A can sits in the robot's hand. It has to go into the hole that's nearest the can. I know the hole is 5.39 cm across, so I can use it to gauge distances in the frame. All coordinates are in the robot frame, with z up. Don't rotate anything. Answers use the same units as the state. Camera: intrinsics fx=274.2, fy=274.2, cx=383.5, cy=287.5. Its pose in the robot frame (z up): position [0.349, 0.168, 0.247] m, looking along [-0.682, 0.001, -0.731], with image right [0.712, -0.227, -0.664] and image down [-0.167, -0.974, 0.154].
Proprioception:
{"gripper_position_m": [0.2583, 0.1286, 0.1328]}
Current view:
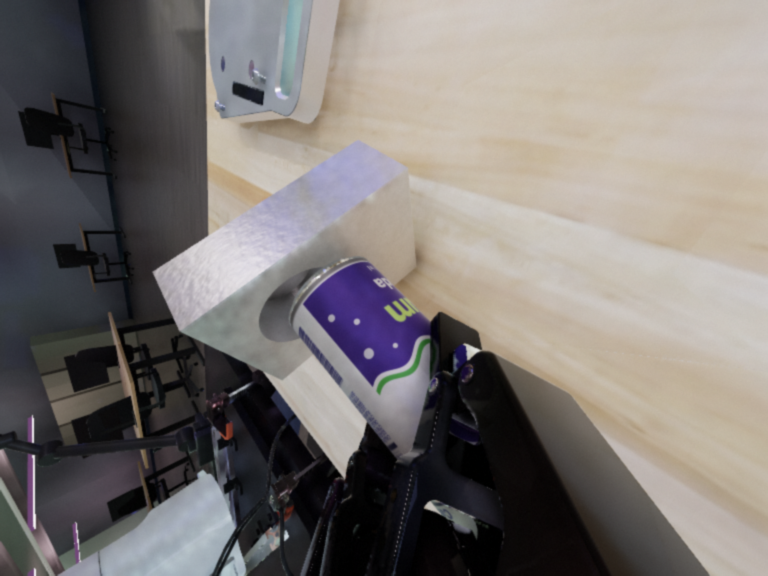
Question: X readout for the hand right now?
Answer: 0.2583
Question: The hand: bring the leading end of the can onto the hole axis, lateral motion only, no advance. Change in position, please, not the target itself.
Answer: [-0.0124, -0.0117, 0.0048]
